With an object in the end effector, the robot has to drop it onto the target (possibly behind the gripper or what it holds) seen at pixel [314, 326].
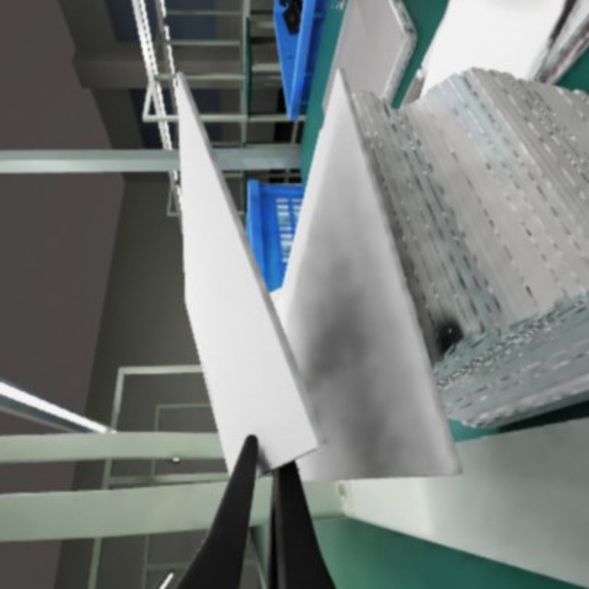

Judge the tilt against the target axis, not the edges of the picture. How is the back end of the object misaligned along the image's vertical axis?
Tilted down
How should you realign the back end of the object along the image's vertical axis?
Tilt it up
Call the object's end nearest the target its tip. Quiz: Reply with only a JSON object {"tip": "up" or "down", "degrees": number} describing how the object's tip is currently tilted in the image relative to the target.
{"tip": "up", "degrees": 11.9}
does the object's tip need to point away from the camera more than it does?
no
